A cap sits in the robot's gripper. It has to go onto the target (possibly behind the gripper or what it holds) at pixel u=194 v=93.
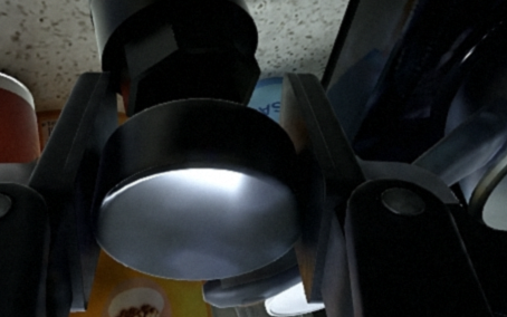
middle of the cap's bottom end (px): (200, 164)
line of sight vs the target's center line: 53°
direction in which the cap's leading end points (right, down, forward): [-0.06, -0.66, 0.75]

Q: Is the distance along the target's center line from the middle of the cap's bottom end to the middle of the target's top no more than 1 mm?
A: no
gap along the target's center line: 17.1 mm
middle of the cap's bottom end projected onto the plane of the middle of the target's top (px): (178, 87)
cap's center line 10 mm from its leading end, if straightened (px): (215, 219)

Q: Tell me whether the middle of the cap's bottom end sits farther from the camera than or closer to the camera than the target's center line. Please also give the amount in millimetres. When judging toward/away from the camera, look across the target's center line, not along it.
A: closer, 3.1 mm

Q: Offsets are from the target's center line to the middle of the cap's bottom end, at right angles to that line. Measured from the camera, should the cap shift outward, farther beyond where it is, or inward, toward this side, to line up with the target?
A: Outward

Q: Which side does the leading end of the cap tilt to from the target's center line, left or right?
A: right

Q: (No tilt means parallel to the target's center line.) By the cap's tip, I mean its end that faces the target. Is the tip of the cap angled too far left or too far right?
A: Too far right

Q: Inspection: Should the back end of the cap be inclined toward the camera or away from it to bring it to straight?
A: The back end should be inclined 11° away from the camera.

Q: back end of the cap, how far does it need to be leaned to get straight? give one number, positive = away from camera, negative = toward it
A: +11°

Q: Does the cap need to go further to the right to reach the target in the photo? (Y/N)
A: Y

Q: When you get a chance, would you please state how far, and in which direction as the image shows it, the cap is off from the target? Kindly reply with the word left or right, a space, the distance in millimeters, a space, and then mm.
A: left 2.5 mm
